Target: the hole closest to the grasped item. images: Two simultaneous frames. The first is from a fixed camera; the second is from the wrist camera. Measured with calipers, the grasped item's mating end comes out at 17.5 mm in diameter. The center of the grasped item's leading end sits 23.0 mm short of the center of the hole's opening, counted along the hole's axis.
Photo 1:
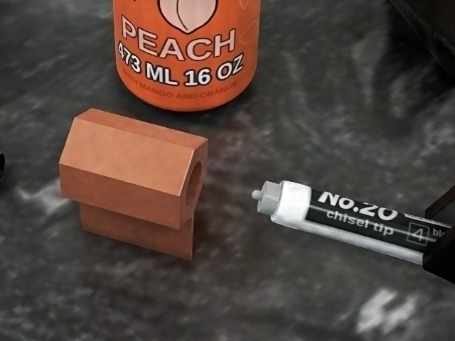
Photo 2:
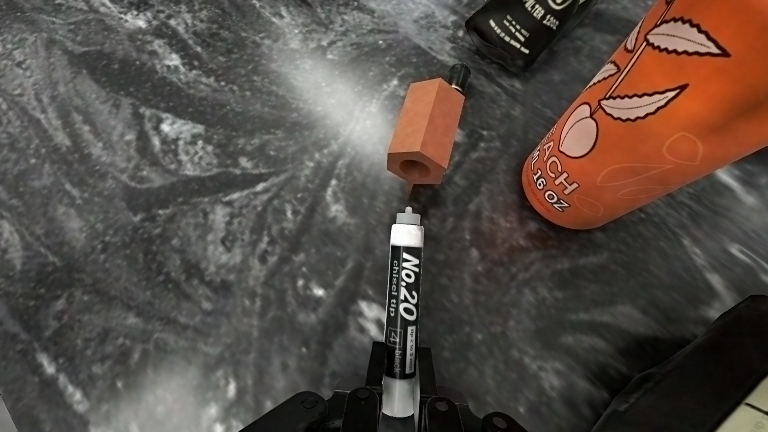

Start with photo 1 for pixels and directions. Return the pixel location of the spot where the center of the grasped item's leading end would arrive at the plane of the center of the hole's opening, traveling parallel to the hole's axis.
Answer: [196, 178]
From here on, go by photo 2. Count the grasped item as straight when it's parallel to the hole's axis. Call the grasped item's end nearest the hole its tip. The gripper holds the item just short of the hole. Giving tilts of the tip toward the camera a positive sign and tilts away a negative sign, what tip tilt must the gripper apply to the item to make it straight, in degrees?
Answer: -15°
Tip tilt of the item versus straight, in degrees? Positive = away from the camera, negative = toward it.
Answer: -15°
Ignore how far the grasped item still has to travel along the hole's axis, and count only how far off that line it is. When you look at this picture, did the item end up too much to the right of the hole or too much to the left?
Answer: right
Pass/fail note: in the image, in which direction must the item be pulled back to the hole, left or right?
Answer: Left
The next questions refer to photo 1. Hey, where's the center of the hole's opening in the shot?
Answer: [193, 183]
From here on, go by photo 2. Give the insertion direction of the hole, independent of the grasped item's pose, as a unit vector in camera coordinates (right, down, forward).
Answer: [0.28, -0.90, 0.33]
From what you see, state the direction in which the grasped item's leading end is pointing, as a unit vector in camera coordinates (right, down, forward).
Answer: [0.07, -0.99, 0.10]
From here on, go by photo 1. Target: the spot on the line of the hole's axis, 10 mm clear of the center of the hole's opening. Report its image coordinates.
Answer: [217, 190]
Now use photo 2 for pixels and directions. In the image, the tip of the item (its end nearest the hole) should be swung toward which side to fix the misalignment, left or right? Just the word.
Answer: right
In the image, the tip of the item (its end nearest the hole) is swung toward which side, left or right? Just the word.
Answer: left
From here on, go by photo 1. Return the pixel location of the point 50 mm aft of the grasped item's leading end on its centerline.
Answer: [372, 227]
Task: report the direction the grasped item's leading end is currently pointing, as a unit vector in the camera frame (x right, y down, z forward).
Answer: [-0.95, -0.27, -0.14]
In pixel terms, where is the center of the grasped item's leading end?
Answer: [251, 193]
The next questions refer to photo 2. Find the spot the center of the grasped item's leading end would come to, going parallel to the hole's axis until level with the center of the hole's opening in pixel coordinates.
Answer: [419, 170]
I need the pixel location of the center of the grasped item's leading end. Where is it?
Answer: [408, 206]
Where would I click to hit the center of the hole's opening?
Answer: [414, 169]
